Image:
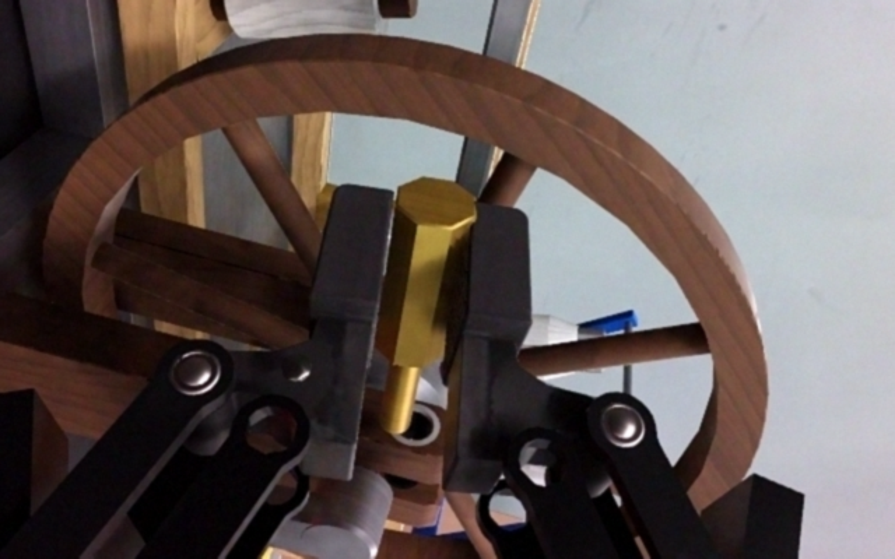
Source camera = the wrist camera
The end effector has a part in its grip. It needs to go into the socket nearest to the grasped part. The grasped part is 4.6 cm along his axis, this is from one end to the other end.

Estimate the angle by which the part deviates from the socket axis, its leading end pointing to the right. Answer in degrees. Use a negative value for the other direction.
-1
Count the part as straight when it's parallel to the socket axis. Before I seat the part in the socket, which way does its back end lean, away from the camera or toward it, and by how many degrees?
Toward the camera, by 2 degrees.
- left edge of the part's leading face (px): (379, 421)
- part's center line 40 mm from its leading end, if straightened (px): (424, 231)
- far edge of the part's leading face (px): (396, 412)
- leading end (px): (394, 424)
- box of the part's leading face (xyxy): [378, 412, 409, 437]
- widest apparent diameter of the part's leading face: 30 px
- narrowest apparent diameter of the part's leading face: 25 px
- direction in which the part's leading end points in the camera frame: [-0.16, 0.73, 0.67]
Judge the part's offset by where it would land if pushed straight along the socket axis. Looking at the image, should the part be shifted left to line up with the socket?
No
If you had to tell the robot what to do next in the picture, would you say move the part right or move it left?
I'd say move it right.
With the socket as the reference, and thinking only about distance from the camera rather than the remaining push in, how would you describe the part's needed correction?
Further from the camera
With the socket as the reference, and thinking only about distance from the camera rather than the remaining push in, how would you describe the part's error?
Closer to the camera than the target
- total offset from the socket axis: 5 mm
